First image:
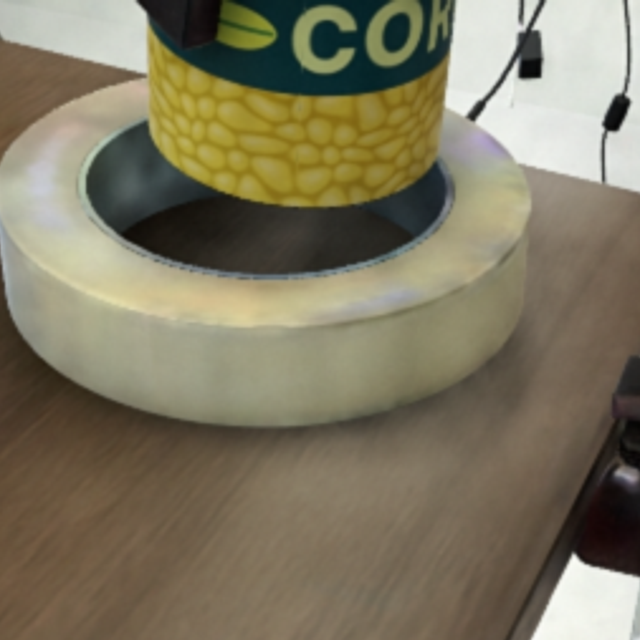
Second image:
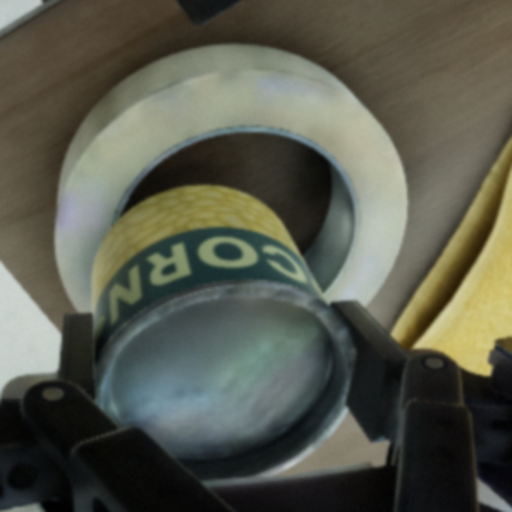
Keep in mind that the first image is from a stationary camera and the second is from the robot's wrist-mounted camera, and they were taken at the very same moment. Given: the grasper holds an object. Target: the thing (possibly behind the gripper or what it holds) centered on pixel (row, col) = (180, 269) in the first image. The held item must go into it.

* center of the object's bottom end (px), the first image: (296, 129)
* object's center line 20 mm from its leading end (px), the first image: (300, 48)
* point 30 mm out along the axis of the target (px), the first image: (267, 51)
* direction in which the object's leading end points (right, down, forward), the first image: [-0.16, 0.74, 0.65]
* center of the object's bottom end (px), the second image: (195, 278)
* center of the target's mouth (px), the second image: (238, 244)
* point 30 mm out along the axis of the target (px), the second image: (258, 305)
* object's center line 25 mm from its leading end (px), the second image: (207, 326)
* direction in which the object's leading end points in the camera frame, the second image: [-0.03, -0.40, 0.92]
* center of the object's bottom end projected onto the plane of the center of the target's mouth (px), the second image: (193, 269)
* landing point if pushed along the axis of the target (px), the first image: (296, 148)
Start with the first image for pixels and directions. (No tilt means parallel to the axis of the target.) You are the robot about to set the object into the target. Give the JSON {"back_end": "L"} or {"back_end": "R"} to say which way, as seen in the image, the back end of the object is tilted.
{"back_end": "R"}
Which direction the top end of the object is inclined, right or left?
It is inclined to the right.
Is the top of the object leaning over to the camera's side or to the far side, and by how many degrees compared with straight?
To the camera's side, 4 degrees.
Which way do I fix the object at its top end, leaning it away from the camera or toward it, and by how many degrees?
Away from the camera, 4°
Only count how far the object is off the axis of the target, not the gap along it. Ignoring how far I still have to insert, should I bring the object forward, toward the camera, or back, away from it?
I should bring it forward.
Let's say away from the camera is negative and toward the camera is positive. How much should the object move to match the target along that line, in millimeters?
+15.3 mm
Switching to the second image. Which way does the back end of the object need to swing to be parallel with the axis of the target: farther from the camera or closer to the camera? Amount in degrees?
4 degrees farther
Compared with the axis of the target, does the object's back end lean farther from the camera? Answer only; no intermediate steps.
no
